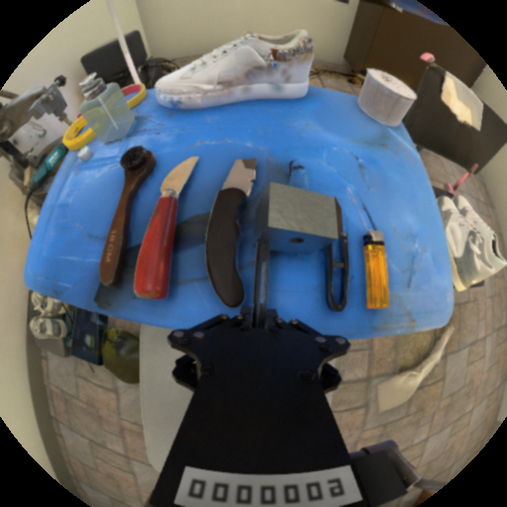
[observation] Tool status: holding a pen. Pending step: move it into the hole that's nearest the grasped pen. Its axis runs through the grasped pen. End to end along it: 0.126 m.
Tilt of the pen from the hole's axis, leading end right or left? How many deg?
0°
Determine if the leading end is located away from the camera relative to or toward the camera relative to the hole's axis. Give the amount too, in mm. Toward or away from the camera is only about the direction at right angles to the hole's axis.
Hard to tell from this view: somewhere between 2 mm toward and 8 mm away. A closer look or another angle would help.
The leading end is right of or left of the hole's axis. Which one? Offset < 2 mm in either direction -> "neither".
left
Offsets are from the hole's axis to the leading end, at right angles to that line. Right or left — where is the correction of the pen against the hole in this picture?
Right
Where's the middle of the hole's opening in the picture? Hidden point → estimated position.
[296, 240]
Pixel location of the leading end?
[263, 242]
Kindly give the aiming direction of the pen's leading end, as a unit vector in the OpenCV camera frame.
[0.08, -0.96, 0.28]
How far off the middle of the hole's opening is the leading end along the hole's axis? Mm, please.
1 mm
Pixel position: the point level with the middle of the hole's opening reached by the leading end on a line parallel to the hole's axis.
[263, 241]
